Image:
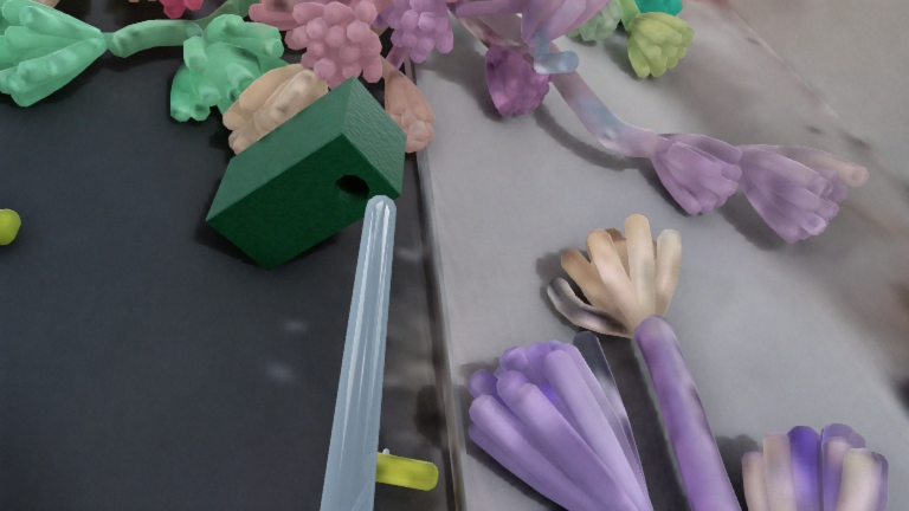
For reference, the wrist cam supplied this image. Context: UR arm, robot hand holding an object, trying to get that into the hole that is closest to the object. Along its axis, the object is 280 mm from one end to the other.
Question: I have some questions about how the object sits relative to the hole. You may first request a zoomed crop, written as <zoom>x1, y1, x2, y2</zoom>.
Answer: <zoom>290, 170, 470, 350</zoom>
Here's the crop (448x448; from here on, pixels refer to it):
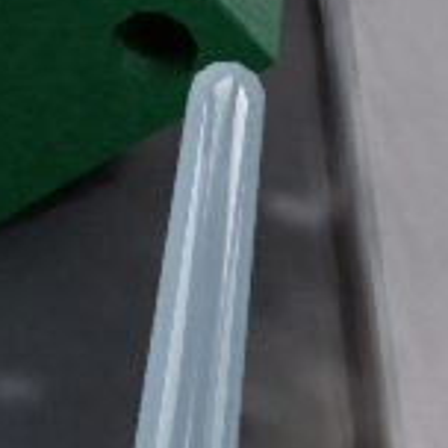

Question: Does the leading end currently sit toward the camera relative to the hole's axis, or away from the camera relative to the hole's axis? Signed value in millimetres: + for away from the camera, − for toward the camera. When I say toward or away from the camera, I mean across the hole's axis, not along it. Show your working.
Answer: Leading end at [228, 82], hole at [154, 47]
Gap along the axis ≈ 1.6 mm
Pushed straight in, it lands at [229, 71]
Its miss has a component of 11.6 px away from the camera
Scale that way ≈ 8.48 px/mm
Offset = 11.6 / 8.48 = 1.4 mm
=> 1.4

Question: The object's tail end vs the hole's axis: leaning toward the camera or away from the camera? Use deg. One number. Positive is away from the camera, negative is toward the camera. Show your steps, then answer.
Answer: Leading end at [228, 82]
30 mm back along its center line: [206, 274]
If it were straight, that would be at [199, 319]
The difference has a component of 41.7 px toward the camera
At about 8.82 px/mm, that's 41.7 / 8.82 = 4.7 mm
Its tail end leans asin(4.7 / 30) = 9° that way, so its leading end points away from the camera
=> -9

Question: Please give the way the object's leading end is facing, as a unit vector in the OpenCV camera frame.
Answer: [-0.03, -0.56, 0.83]

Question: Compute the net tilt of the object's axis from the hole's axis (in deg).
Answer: 9°
